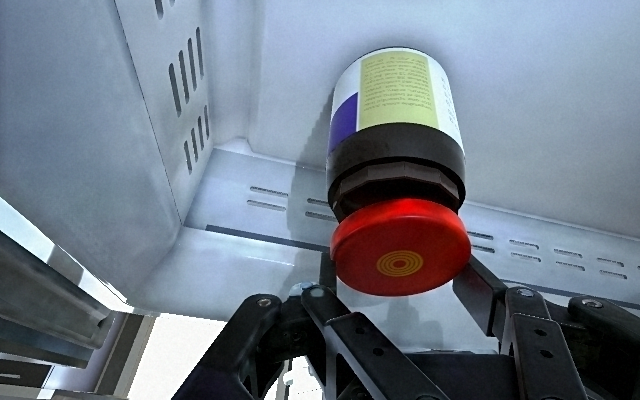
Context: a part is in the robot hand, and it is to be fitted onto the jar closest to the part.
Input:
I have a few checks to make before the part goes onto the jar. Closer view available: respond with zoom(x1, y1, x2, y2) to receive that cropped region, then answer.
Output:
zoom(280, 70, 540, 330)
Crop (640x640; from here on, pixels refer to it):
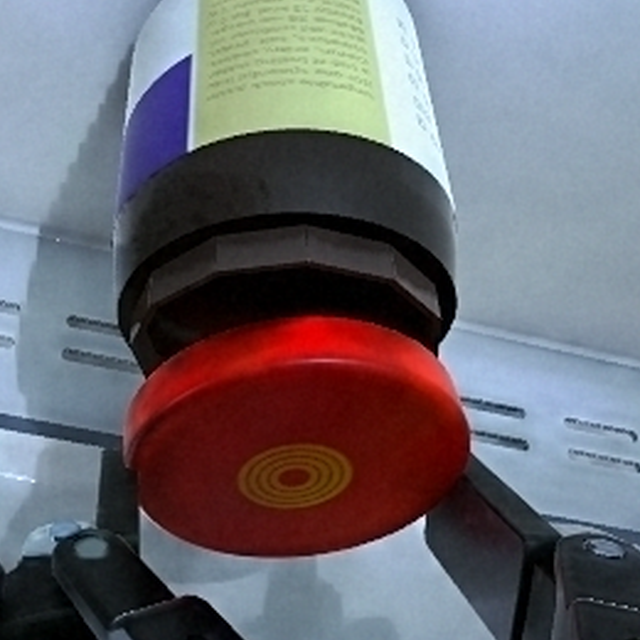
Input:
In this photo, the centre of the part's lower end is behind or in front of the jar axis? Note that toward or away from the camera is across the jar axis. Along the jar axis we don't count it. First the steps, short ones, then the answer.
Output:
Leading end at x=285, y=430, jar at x=280, y=356
Gap along the axis ≈ 8.8 mm
Pushed straight on, it lands at x=283, y=391
Its miss has a component of 35.4 px away from the viewer
Scale that way ≈ 2.57 px/mm
Offset = 35.4 / 2.57 = 13.8 mm
Answer: behind
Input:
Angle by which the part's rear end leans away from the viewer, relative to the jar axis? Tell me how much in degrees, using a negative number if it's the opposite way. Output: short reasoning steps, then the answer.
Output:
Leading end at x=285, y=430
10 mm back along its center line: x=293, y=473
If it were straight, that would be at x=287, y=478
The difference has a component of 3.9 px toward the viewer
At about 2.12 px/mm, that's 3.9 / 2.12 = 1.8 mm
Its rear end leans asin(1.8 / 10) = 10° that way, so its leading end points away from the viewer
Answer: -10
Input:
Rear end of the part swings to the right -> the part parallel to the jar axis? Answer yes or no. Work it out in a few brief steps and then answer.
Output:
Leading end at x=285, y=430
10 mm back along its center line: x=293, y=473
If it were straight, that would be at x=287, y=478
The difference has a component of 6.4 px to the right
At about 5.43 px/mm, that's 6.4 / 5.43 = 1.2 mm
Its rear end leans asin(1.2 / 10) = 7° that way, so its leading end points to the left
Answer: no
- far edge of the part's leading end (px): x=291, y=516
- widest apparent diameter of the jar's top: 309 px
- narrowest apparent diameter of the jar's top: 160 px
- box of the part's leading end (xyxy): [124, 314, 455, 517]
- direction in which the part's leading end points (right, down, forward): [0.02, -0.70, 0.72]
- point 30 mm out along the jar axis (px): x=286, y=507
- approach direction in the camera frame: [0.10, -0.83, 0.56]
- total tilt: 13 degrees
